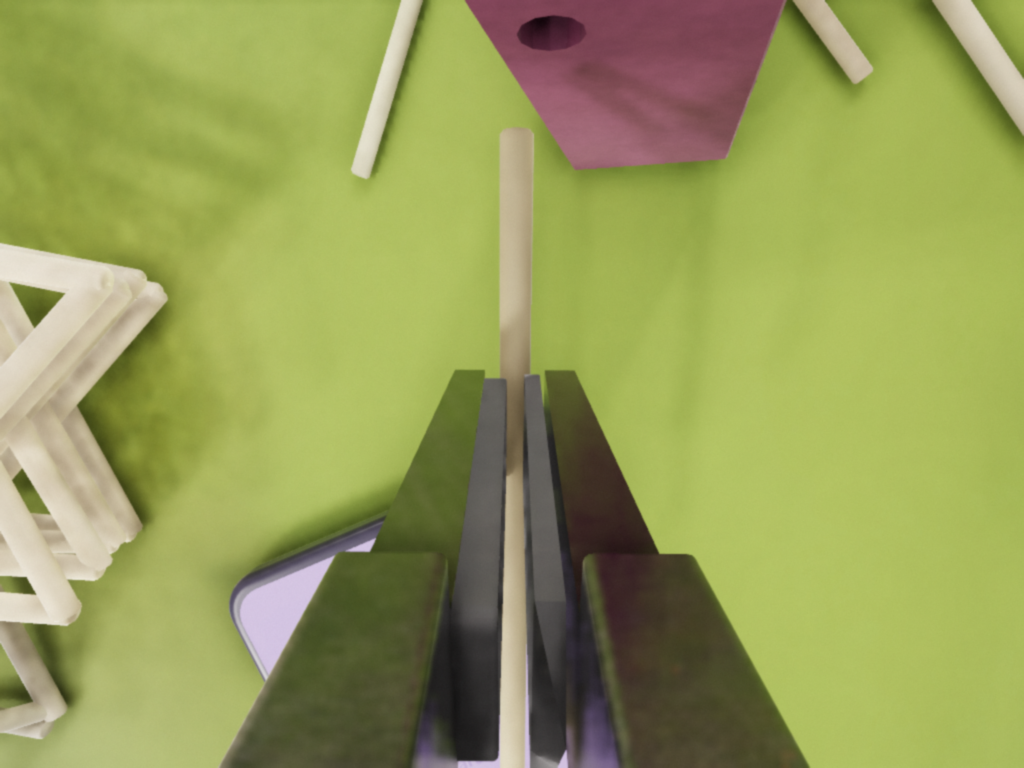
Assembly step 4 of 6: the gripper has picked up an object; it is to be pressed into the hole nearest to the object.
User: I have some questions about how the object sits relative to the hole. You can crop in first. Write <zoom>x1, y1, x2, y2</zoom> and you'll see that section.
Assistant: <zoom>320, 0, 770, 450</zoom>
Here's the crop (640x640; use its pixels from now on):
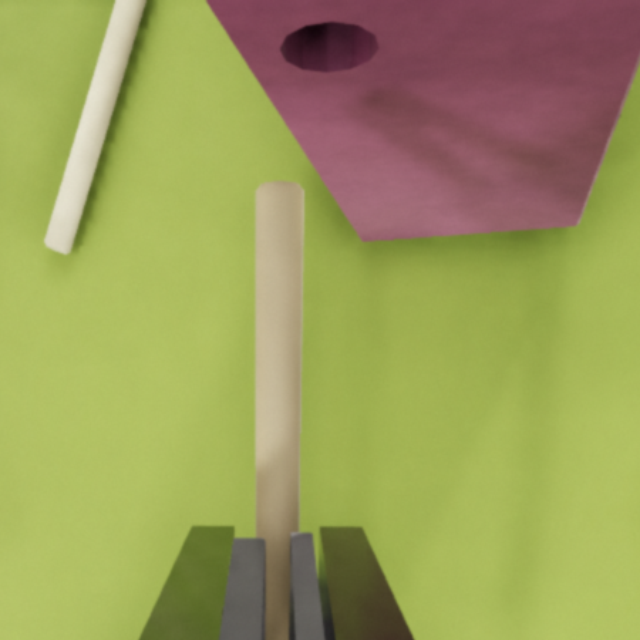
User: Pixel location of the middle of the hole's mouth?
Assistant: (329, 48)
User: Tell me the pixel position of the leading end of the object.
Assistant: (279, 184)
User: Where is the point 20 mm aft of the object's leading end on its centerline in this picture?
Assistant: (278, 419)
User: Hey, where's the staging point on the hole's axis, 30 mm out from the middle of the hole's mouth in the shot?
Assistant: (326, 419)
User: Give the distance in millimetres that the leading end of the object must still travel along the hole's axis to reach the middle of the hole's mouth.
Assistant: 10 mm
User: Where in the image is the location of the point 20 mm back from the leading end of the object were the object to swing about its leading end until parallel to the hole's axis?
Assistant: (280, 419)
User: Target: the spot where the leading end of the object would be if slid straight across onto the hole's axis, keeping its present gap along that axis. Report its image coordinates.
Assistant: (328, 176)
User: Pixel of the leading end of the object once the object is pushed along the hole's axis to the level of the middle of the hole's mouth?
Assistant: (279, 61)
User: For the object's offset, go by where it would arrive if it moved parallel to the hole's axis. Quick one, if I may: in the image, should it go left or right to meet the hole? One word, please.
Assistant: right
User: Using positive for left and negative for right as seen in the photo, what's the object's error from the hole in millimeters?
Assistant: +4 mm
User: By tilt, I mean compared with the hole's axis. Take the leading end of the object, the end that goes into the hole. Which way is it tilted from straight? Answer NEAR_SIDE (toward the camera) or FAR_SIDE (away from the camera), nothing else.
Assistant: NEAR_SIDE
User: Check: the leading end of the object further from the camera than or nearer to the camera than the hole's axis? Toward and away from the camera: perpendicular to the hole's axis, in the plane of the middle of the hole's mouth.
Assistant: Further
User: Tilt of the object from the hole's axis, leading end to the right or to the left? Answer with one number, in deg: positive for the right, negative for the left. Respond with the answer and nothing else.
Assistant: 1
